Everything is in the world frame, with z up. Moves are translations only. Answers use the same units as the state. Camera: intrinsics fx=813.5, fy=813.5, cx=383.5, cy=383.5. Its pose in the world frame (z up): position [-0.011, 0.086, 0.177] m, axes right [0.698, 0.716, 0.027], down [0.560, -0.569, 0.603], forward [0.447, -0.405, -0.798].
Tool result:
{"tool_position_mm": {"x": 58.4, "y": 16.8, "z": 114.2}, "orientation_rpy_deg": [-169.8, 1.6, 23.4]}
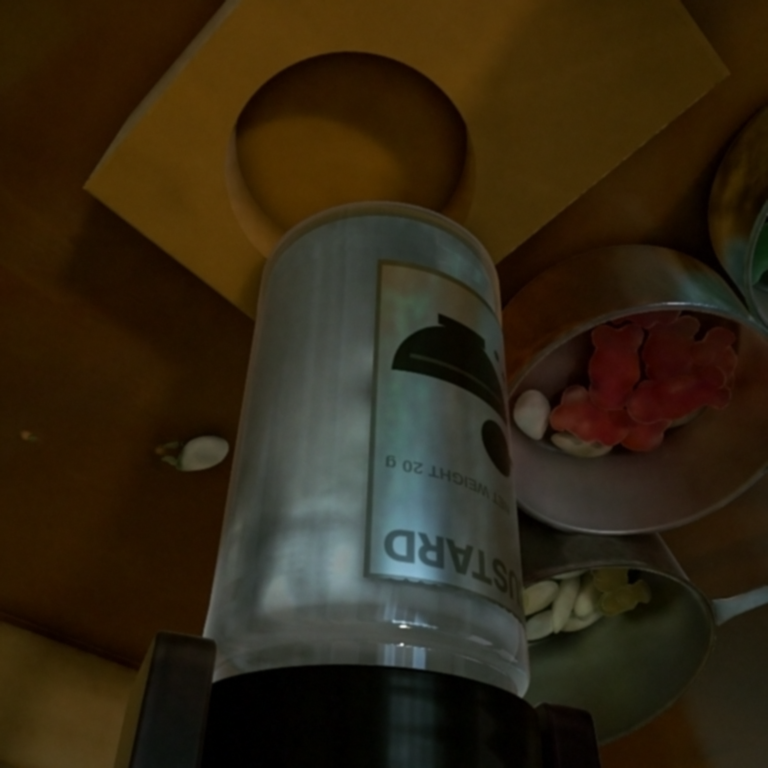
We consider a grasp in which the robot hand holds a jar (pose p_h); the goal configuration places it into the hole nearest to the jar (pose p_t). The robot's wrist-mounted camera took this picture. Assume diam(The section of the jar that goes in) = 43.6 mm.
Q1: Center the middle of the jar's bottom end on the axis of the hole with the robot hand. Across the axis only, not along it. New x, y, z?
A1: {"x": 41.9, "y": 25.8, "z": 114.2}
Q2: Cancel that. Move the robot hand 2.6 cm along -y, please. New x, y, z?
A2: {"x": 58.4, "y": -9.2, "z": 114.2}
